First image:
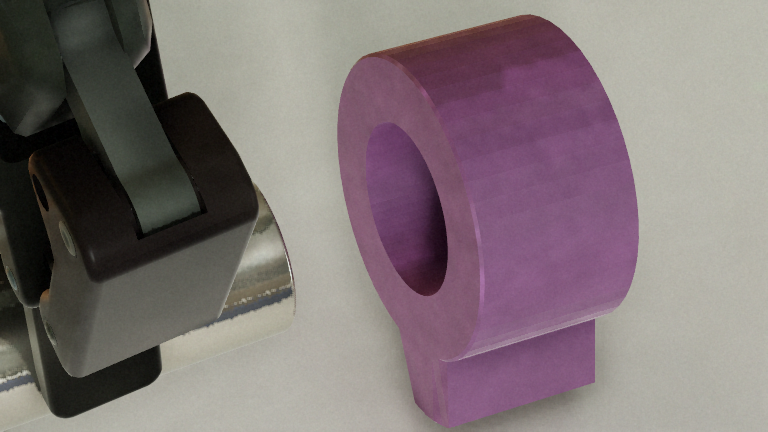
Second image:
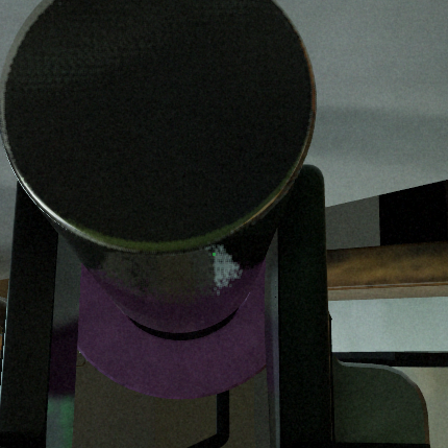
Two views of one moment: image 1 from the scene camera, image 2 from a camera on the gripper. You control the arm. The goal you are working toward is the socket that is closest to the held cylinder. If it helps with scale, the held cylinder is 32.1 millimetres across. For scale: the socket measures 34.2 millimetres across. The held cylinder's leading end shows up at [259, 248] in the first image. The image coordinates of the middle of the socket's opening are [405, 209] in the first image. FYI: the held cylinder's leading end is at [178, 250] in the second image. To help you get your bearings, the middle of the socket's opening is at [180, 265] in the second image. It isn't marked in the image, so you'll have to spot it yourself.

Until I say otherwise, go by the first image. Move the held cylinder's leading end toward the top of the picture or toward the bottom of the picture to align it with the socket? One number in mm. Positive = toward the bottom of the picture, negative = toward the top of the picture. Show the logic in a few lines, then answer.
Leading end at [259, 248], socket at [405, 209]
Gap along the axis ≈ 30.7 mm
Pushed straight in, it lands at [406, 207]
Its miss has a component of 1.1 px toward the top of the picture
Scale that way ≈ 5.26 px/mm
Offset = 1.1 / 5.26 = 0.2 mm
Answer: 0.2

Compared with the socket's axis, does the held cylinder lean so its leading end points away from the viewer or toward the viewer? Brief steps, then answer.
If it were straight, the held cylinder would be seen about 71° from end-on
It's seen about 72° from end-on
Its back end leans 72 - 71 = 1° away from the viewer, so its leading end points toward the viewer
Answer: Toward

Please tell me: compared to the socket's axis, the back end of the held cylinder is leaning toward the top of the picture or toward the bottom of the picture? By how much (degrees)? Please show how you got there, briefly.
Leading end at [259, 248]
50 mm back along its center line: [8, 334]
If it were straight, that would be at [6, 319]
The difference has a component of 14.4 px toward the bottom of the picture
At about 5.57 px/mm, that's 14.4 / 5.57 = 2.6 mm
Its back end leans asin(2.6 / 50) = 3° that way, so its leading end points toward the top of the picture
Answer: 3 deg down

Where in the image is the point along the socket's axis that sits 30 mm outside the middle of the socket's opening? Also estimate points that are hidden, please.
[262, 249]

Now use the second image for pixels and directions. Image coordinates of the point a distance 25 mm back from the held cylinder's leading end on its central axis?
[174, 222]

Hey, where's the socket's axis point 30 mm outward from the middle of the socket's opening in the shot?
[179, 248]

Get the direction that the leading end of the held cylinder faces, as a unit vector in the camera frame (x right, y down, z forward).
[0.03, 0.19, 0.98]

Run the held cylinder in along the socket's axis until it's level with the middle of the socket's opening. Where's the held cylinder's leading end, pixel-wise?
[179, 268]

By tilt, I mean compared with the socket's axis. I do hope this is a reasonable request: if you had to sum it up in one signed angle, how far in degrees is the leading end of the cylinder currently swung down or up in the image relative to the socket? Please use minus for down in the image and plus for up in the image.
-3°

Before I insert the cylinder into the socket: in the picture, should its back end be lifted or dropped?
Dropped
